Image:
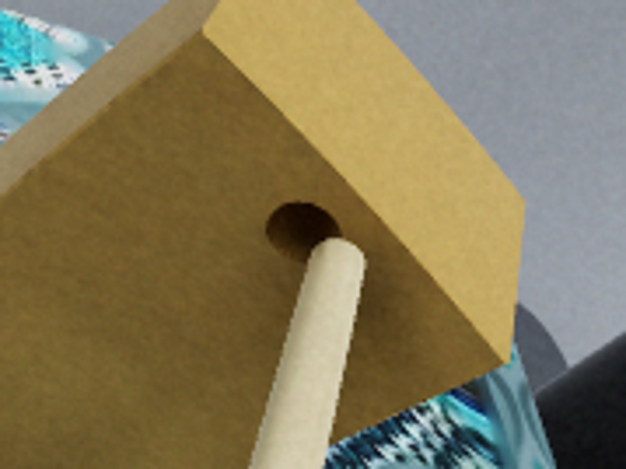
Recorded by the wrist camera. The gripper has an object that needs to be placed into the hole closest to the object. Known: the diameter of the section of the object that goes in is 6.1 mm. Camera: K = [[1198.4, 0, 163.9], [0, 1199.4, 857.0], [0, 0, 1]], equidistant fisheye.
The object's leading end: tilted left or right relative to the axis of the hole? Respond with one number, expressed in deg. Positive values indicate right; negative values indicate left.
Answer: -1
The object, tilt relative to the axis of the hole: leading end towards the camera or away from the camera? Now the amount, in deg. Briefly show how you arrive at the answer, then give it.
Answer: If it were straight, the object would be seen about 35° from end-on
It's seen about 32° from end-on
Its rear end leans 35 - 32 = 3° towards the camera, so its leading end points away from the camera
So: away, 3 degrees
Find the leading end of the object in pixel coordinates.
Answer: [338, 257]
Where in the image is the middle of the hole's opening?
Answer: [303, 233]
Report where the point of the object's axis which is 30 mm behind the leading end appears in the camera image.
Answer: [297, 422]
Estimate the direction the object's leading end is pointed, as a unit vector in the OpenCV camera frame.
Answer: [0.23, -0.85, 0.47]
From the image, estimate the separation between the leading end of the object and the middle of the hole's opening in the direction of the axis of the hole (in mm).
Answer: 2.7 mm
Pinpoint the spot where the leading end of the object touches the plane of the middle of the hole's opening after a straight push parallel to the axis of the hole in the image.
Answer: [342, 244]
